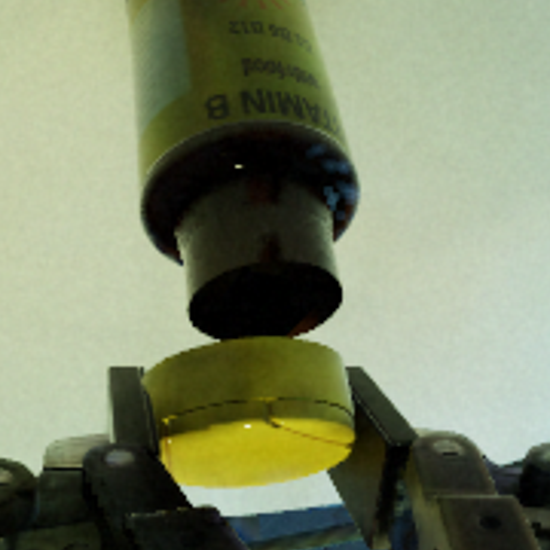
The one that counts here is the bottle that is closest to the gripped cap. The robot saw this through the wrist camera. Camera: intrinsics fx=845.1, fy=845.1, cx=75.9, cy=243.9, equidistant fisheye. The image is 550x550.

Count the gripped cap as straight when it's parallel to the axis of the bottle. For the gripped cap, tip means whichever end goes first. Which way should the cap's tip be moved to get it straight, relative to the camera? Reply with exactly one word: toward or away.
away

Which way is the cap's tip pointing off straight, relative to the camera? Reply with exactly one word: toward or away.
toward

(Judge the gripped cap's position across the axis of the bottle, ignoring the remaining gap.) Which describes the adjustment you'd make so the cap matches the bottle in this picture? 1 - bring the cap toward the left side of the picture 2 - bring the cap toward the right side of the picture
2

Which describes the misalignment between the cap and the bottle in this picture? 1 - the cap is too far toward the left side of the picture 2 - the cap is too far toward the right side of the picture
1

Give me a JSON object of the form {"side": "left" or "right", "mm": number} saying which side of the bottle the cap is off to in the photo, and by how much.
{"side": "left", "mm": 6.2}
